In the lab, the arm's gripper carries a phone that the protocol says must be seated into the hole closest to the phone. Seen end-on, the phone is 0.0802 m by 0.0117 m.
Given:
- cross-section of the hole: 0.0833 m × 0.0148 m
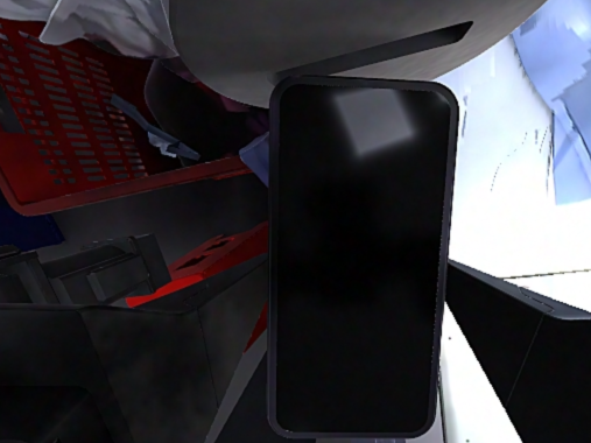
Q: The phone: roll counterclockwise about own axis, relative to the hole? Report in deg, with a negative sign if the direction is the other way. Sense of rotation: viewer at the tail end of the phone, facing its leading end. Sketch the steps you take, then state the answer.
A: Across its leading end, its midline runs from x=288, y=78 to x=441, y=87
Matched to the hole, that would run from x=291, y=84 to x=445, y=81
So it's rolled about 8° clockwise
Answer: -8

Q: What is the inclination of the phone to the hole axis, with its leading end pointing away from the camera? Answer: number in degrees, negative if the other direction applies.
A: 10

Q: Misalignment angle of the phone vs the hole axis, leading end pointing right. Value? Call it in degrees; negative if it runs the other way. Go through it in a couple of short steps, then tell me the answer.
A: Leading end at x=365, y=82
50 mm back along its center line: x=360, y=199
If it were straight, that would be at x=382, y=197
The difference has a component of 20.6 px left
At about 2.17 px/mm, that's 20.6 / 2.17 = 9.5 mm
Its tail end leans asin(9.5 / 50) = 11° that way, so its leading end points right
Answer: 11
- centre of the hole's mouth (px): x=362, y=58
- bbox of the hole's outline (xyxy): [262, 18, 476, 88]
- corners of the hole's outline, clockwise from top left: x=262, y=75, x=476, y=18, x=460, y=41, x=276, y=88
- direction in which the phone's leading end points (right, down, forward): [0.04, -1.00, -0.08]
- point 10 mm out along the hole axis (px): x=366, y=84
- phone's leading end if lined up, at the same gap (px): x=366, y=82
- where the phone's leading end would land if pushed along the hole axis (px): x=362, y=59
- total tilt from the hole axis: 15°
